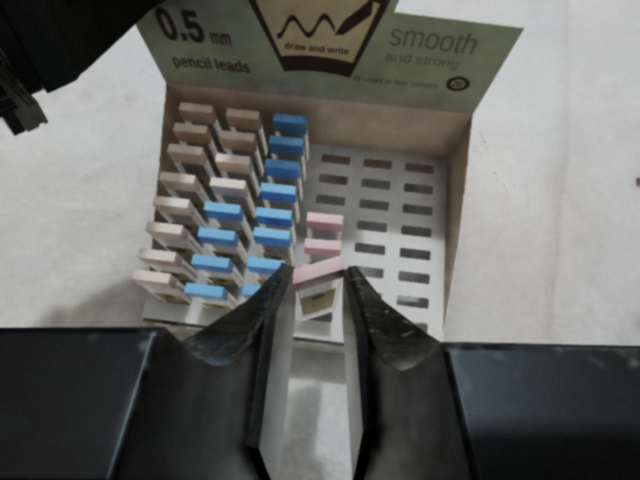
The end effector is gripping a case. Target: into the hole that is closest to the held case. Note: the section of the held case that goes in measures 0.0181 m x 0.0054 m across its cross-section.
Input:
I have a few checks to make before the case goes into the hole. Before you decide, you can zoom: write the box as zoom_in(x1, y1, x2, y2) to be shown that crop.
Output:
zoom_in(270, 250, 370, 350)
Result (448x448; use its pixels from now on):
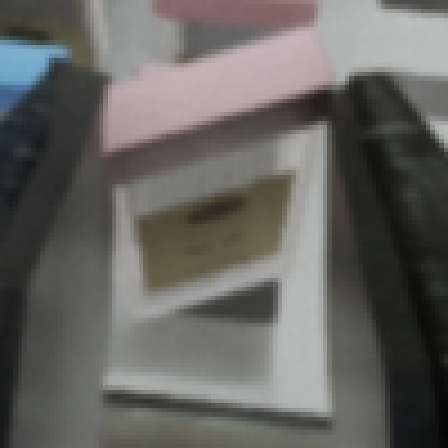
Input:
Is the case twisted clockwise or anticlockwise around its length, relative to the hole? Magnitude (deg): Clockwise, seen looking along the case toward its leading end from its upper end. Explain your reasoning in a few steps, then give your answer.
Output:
Across its leading end, its midline runs from [125, 302] to [284, 252]
Matched to the hole, that would run from [123, 266] to [288, 287]
So it's rolled about 25° anticlockwise
Final answer: Anticlockwise, 25°
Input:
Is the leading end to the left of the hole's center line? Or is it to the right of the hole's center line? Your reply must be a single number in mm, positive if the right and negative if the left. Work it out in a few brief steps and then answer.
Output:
Leading end at [205, 277], hole at [207, 293]
Gap along the axis ≈ 28.0 mm
Pushed straight in, it lands at [207, 319]
Its miss has a component of 0.7 px to the right
Scale that way ≈ 8.18 px/mm
Offset = 0.7 / 8.18 = 0.1 mm
Final answer: +0.1
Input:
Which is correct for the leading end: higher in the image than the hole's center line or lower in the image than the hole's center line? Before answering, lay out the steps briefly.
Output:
Leading end at [205, 277], hole at [207, 293]
Gap along the axis ≈ 28.0 mm
Pushed straight in, it lands at [207, 319]
Its miss has a component of 26.5 px toward the bottom of the picture
Scale that way ≈ 8.19 px/mm
Offset = 26.5 / 8.19 = 3.2 mm
Final answer: Lower
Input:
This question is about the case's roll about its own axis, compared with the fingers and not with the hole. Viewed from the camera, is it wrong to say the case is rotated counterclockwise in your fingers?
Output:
No
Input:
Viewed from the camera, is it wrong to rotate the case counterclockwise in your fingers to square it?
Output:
Yes
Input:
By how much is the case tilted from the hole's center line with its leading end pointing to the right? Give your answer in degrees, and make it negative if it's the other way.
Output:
-1
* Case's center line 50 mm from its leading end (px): [207, 166]
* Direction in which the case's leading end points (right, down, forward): [-0.01, 0.34, 0.94]
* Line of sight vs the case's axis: 11°
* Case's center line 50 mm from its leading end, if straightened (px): [199, 166]
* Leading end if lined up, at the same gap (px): [204, 247]
